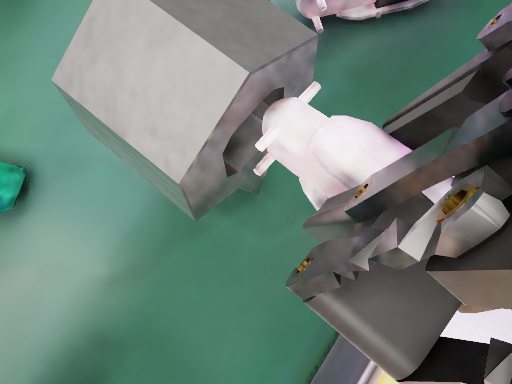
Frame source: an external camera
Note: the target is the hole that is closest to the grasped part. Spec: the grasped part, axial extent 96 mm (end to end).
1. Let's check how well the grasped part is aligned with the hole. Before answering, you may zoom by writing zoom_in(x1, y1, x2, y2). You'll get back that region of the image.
zoom_in(160, 0, 410, 250)
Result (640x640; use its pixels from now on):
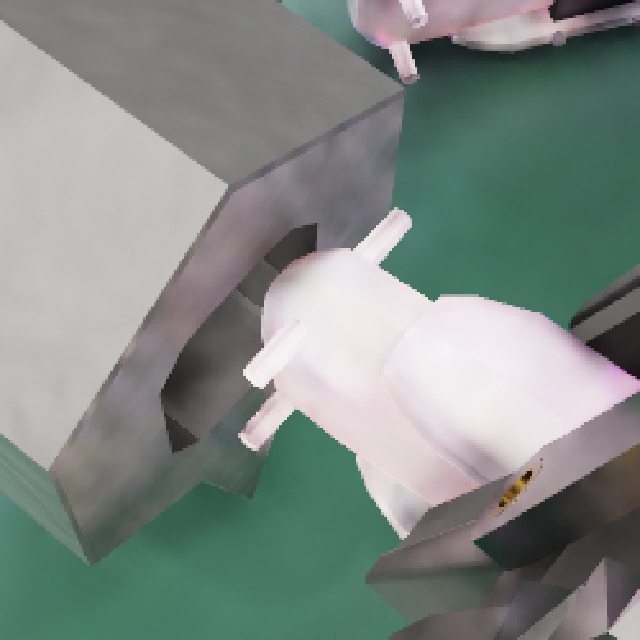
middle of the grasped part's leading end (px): (279, 299)
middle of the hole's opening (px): (242, 342)
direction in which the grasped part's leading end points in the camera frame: [-0.78, -0.58, 0.23]
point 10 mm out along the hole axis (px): (299, 385)
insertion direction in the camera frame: [-0.76, -0.60, 0.23]
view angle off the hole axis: 73°
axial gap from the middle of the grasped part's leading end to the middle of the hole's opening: 2 mm
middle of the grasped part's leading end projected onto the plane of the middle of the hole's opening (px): (267, 290)
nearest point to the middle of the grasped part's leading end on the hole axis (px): (254, 351)
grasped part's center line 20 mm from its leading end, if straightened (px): (399, 388)
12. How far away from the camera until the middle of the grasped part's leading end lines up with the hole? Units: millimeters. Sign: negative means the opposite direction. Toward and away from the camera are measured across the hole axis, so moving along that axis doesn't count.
5
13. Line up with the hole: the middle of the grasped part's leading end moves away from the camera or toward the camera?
away
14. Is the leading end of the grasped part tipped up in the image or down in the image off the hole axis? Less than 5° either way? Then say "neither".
neither
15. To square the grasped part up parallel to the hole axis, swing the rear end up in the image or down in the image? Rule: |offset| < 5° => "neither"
neither
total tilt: 1°
